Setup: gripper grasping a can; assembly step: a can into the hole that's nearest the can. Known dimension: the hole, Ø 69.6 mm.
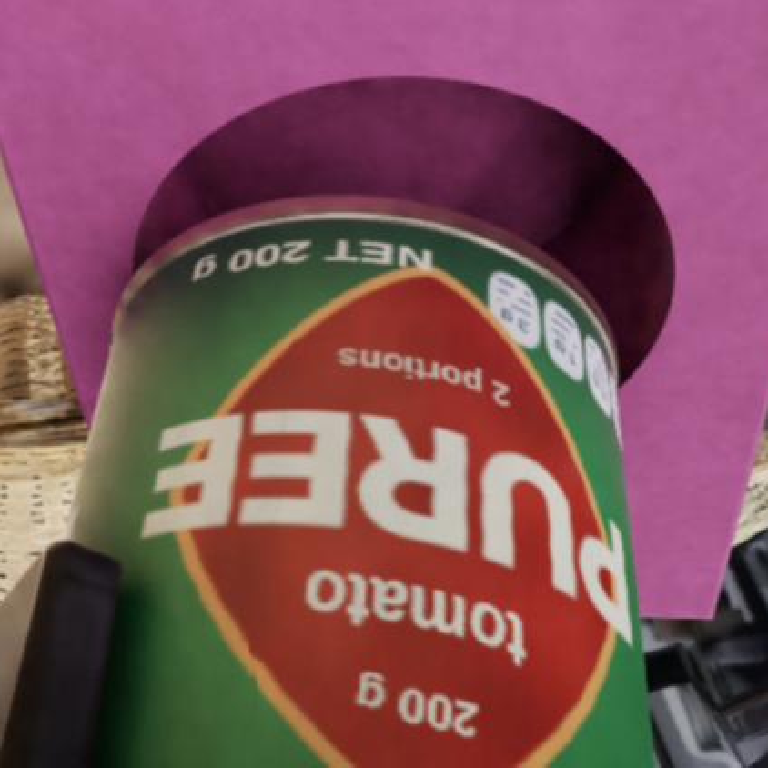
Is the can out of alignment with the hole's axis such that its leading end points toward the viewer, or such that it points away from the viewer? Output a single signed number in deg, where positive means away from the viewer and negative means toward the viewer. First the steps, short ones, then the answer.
If it were straight, the can would be seen about 48° from end-on
It's seen about 53° from end-on
Its back end leans 53 - 48 = 5° away from the viewer, so its leading end points toward the viewer
So: -5
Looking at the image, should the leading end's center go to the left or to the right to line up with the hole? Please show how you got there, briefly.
Leading end at (356, 369), hole at (394, 298)
Gap along the axis ≈ 4.4 mm
Pushed straight in, it lands at (357, 345)
Its miss has a component of 36.3 px to the left
Scale that way ≈ 7.52 px/mm
Offset = 36.3 / 7.52 = 4.8 mm
So: right
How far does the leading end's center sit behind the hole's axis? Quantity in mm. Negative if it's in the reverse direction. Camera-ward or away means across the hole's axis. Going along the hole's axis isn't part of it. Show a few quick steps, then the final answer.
Leading end at (356, 369), hole at (394, 298)
Gap along the axis ≈ 4.4 mm
Pushed straight in, it lands at (357, 345)
Its miss has a component of 47.8 px away from the viewer
Scale that way ≈ 5.22 px/mm
Offset = 47.8 / 5.22 = 9.2 mm
So: +9.2
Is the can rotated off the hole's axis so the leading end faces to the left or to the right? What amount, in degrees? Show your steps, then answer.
Leading end at (356, 369)
50 mm back along its center line: (328, 746)
If it were straight, that would be at (346, 730)
The difference has a component of 18.6 px to the left
At about 9.66 px/mm, that's 18.6 / 9.66 = 1.9 mm
Its back end leans asin(1.9 / 50) = 2° that way, so its leading end points to the right
So: 2° right
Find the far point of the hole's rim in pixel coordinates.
(389, 463)
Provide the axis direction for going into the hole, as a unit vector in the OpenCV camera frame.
[0.12, -0.67, 0.74]
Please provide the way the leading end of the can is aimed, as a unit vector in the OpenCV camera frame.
[0.15, -0.73, 0.67]
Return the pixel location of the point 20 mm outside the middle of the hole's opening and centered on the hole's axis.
(394, 416)
